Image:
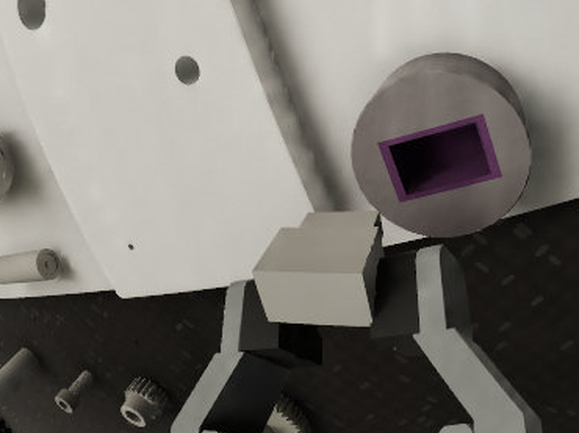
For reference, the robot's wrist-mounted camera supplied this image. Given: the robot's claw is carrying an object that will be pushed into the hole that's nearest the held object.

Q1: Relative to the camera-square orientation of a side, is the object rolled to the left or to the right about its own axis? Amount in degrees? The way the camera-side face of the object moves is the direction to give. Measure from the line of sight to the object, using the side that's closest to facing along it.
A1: left, 31 deg
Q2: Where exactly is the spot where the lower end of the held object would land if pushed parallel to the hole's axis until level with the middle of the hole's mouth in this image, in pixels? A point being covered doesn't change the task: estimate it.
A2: (370, 177)
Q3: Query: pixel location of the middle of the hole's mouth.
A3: (439, 160)
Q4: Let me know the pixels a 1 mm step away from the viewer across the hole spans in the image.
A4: 3.5
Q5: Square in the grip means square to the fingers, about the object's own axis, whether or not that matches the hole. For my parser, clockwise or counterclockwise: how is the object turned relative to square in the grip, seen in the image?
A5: clockwise
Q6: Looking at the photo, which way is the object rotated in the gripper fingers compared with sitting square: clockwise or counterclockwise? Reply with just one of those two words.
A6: clockwise
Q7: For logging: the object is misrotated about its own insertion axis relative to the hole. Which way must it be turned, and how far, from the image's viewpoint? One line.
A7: counterclockwise 12 degrees
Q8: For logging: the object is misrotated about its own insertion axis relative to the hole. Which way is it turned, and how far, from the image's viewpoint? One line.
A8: clockwise 12 degrees
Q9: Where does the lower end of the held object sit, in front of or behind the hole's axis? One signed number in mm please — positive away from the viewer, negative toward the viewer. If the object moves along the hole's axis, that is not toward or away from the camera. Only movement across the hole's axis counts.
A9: 12
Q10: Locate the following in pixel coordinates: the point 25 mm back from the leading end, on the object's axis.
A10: (313, 296)
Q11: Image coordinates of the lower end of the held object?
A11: (346, 227)
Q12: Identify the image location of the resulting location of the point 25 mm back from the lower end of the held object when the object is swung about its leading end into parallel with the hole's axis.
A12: (312, 294)
